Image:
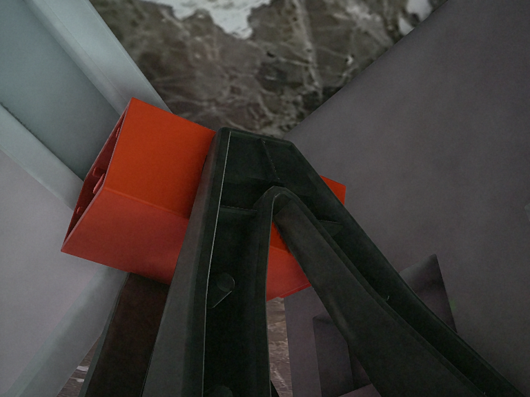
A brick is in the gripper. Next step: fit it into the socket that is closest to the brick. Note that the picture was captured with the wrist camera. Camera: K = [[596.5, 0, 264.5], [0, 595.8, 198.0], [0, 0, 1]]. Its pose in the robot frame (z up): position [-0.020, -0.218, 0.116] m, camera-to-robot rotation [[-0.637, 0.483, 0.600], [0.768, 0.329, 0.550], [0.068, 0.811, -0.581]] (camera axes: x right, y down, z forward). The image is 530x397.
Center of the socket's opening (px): (376, 330)
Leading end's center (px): (315, 260)
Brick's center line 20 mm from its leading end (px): (219, 226)
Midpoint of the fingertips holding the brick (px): (207, 207)
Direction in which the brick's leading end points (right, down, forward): [0.87, 0.34, 0.35]
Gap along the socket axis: 21.6 mm
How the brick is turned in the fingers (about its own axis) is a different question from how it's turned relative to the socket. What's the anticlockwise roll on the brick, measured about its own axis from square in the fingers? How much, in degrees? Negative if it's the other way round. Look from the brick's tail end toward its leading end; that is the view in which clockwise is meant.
-14
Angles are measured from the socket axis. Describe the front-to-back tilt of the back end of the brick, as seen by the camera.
Leaning away from the camera
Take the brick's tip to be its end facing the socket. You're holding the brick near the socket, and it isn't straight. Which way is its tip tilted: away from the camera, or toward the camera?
toward
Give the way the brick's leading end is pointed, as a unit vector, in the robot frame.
[-0.18, 0.97, 0.13]
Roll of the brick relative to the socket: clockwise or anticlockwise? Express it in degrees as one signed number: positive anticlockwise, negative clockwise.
-14
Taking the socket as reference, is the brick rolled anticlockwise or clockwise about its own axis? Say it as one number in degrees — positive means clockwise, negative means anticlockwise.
14
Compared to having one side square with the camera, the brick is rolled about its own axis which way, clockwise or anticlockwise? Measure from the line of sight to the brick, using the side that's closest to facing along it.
Anticlockwise
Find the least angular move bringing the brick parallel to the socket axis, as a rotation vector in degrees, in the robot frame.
[-7, 0, -11]
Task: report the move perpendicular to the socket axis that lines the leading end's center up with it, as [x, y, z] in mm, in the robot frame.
[5.4, 0.0, 7.4]
